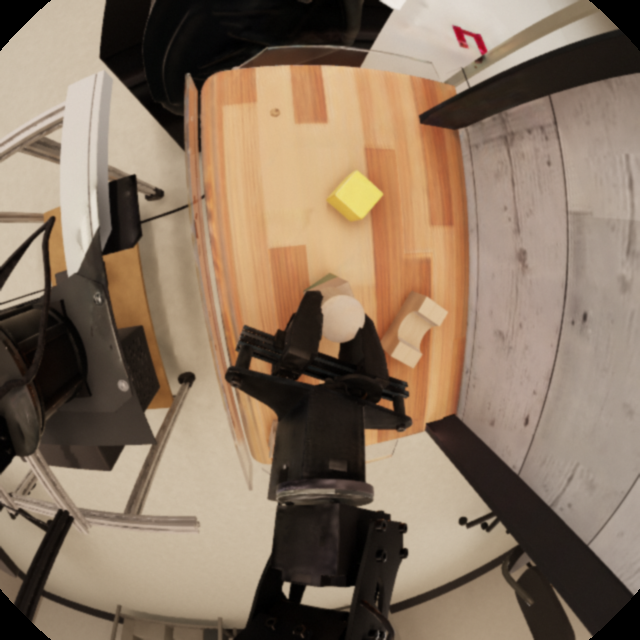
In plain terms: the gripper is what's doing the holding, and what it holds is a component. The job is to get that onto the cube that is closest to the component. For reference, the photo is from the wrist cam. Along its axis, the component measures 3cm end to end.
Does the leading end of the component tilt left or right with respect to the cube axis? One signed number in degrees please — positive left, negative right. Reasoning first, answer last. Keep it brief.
Leading end at x=329, y=307
20 mm back along its center line: x=337, y=315
If it were straight, that would be at x=337, y=315
The difference has a component of 0.3 px right
At about 1.64 px/mm, that's 0.3 / 1.64 = 0.2 mm
Its back end leans asin(0.2 / 20) = 1° that way, so its leading end points left
=> 1
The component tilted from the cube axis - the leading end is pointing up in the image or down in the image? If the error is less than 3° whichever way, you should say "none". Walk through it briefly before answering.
Leading end at x=329, y=307
20 mm back along its center line: x=337, y=315
If it were straight, that would be at x=337, y=315
The difference has a component of 0.1 px up in the image
At about 1.63 px/mm, that's 0.1 / 1.63 = 0.1 mm
Its back end leans asin(0.1 / 20) = 0° that way
=> none
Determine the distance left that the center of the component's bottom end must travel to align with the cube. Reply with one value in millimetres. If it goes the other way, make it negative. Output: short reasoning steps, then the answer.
Leading end at x=329, y=307, cube at x=337, y=310
Gap along the axis ≈ 1.2 mm
Pushed straight on, it lands at x=329, y=307
Its miss has a component of 8.2 px left
Scale that way ≈ 1.46 px/mm
Offset = 8.2 / 1.46 = 5.6 mm
=> -5.6
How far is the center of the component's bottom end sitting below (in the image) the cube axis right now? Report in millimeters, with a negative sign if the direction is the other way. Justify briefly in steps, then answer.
Leading end at x=329, y=307, cube at x=337, y=310
Gap along the axis ≈ 1.2 mm
Pushed straight on, it lands at x=329, y=307
Its miss has a component of 3.4 px up in the image
Scale that way ≈ 1.46 px/mm
Offset = 3.4 / 1.46 = 2.3 mm
=> -2.3
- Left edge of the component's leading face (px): x=308, y=308
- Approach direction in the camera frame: [-0.18, -0.26, 0.95]
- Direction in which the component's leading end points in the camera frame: [-0.19, -0.26, 0.95]
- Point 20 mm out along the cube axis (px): x=345, y=318
